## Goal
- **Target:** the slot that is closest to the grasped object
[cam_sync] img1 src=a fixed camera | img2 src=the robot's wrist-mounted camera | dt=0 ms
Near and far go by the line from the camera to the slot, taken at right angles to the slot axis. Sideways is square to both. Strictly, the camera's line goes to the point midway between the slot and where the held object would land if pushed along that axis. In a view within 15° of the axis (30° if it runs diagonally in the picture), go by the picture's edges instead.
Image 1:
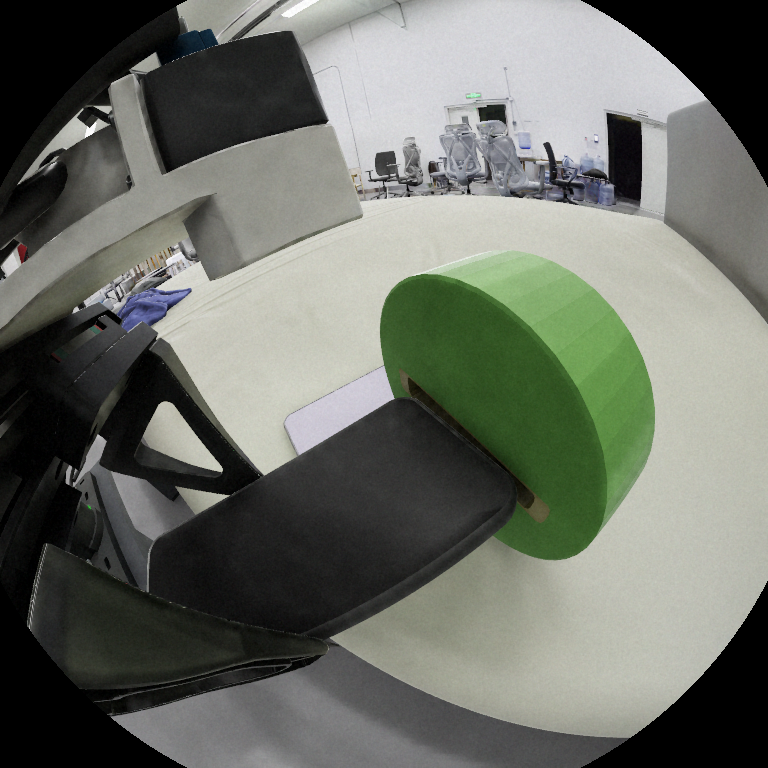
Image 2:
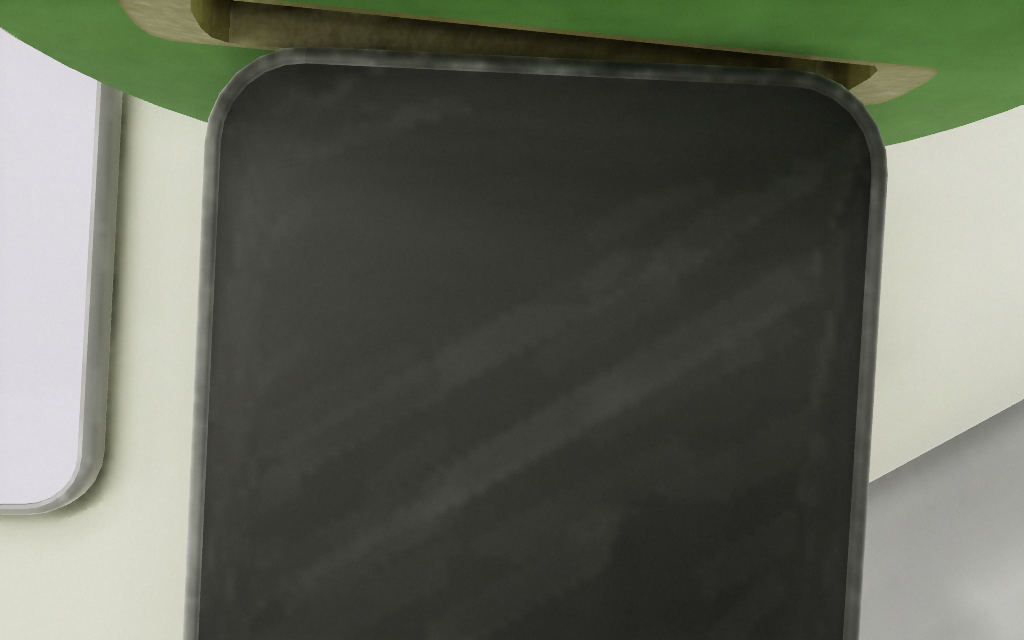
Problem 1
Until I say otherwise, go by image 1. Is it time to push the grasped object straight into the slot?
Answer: No. Swing the grasped object's tail end 4° towards the camera, pivoting on its leading end. Twist it 9° clockwise, as seen from its tail end. Then guide it straight in.
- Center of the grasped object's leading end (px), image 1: (460, 438)
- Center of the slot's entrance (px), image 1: (462, 436)
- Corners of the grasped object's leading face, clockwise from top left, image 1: (414, 393), (519, 479), (518, 494), (419, 409)
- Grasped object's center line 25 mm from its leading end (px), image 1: (407, 474)
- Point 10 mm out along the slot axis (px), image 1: (442, 449)
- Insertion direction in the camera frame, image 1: [0.85, -0.44, 0.28]
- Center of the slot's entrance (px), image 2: (547, 54)
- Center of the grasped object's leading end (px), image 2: (548, 64)
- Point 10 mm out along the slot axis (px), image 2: (543, 140)
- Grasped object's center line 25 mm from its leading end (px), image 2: (536, 282)
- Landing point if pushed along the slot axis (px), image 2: (548, 53)
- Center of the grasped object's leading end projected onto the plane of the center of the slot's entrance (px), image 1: (462, 436)
